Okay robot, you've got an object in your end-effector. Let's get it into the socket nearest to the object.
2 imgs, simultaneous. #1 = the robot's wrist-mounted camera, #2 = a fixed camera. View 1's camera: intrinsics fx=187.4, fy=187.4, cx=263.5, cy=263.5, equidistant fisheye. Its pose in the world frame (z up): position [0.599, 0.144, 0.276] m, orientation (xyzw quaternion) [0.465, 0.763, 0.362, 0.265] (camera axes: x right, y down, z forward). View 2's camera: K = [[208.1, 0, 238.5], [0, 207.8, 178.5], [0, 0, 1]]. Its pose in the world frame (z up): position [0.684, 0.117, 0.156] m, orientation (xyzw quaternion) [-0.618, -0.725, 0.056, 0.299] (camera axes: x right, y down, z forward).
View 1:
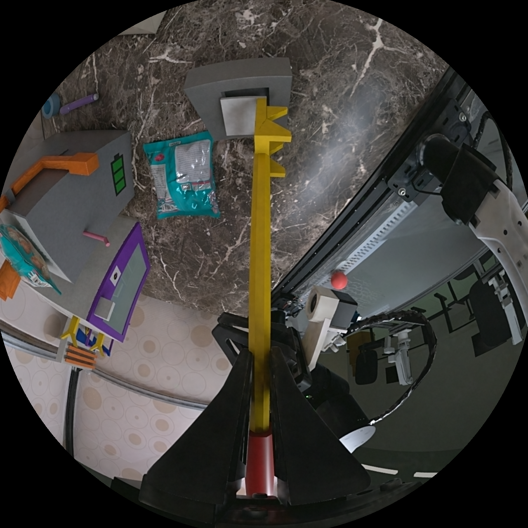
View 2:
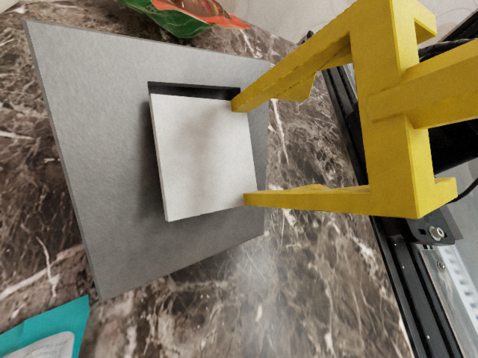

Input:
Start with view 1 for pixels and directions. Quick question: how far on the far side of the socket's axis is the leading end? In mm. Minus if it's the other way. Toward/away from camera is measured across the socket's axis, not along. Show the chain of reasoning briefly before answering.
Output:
View 1: leading end at [244, 115], socket at [247, 104]
View 2: leading end at [207, 156], socket at [203, 140]
Let g be the gap along the axis, d the offset away from view 1's camera, and s the offset to the right in view 1
s ≈ -2.4 mm
In view 1 it looks 11.0 mm out along the axis: 0.74 g + 0.68 d + 0.01 s = 11.0
In view 2 it looks 5.4 mm across the axis (down is positive): 0.98 d - 0.18 s = 5.4
Solving: g = 10.2 mm, d = 5.1 mm
Answer: 5.1

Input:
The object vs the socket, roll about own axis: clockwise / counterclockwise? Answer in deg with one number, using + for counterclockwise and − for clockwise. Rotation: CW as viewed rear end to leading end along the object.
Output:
-3

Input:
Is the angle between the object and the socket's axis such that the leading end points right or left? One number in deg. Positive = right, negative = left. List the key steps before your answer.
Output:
Leading end at [244, 115]
50 mm back along its center line: [240, 148]
If it were straight, that would be at [244, 159]
The difference has a component of 3.8 px left
At about 1.25 px/mm, that's 3.8 / 1.25 = 3.0 mm
Its rear end leans asin(3.0 / 50) = 3° that way, so its leading end points right
Answer: 3

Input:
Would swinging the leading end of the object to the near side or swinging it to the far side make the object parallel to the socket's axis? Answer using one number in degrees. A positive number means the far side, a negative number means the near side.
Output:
-19
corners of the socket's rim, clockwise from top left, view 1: [220, 92], [269, 87], [270, 117], [230, 120]
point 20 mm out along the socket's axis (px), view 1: [247, 119]
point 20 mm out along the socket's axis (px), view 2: [226, 147]
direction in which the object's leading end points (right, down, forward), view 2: [-0.52, 0.06, 0.85]
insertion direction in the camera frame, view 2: [-0.57, -0.26, 0.78]
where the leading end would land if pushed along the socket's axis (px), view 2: [197, 152]
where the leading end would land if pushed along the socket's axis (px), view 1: [245, 108]
